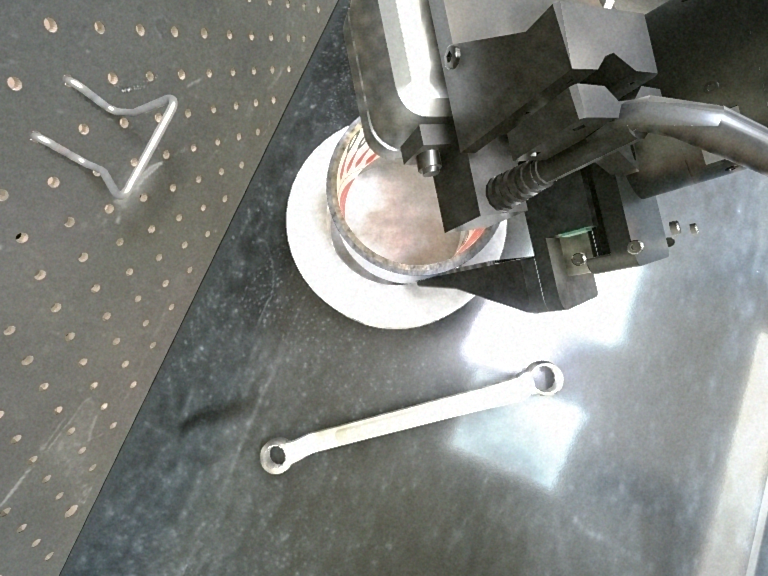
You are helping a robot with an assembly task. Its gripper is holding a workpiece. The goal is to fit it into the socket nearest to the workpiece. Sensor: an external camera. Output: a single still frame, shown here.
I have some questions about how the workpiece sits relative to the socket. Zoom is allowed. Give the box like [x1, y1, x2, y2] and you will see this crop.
[240, 70, 570, 400]
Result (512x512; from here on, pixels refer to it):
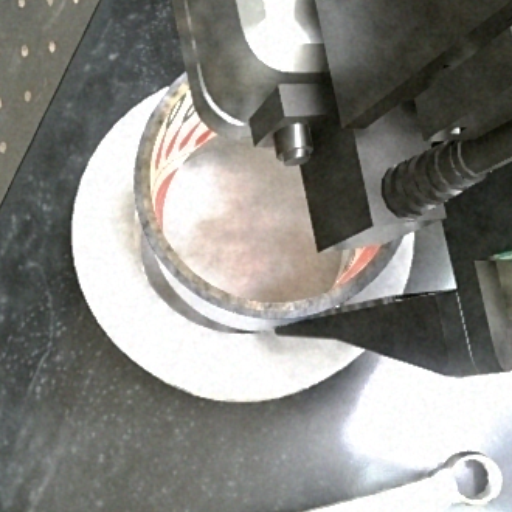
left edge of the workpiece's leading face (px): [150, 207]
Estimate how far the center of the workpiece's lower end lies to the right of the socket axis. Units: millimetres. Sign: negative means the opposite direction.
6.6
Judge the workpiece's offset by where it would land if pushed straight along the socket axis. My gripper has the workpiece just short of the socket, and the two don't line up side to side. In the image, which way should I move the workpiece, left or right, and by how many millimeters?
Left, 6.6 mm
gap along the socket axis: 5.4 mm
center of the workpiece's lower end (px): [260, 221]
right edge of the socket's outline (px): [351, 238]
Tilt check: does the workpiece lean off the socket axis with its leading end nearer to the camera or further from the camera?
further
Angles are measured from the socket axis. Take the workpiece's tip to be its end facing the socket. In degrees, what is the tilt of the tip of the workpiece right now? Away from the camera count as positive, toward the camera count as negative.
+5°
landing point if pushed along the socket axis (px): [259, 226]
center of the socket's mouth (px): [242, 226]
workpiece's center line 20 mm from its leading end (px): [265, 205]
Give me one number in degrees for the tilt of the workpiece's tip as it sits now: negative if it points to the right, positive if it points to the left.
+3°
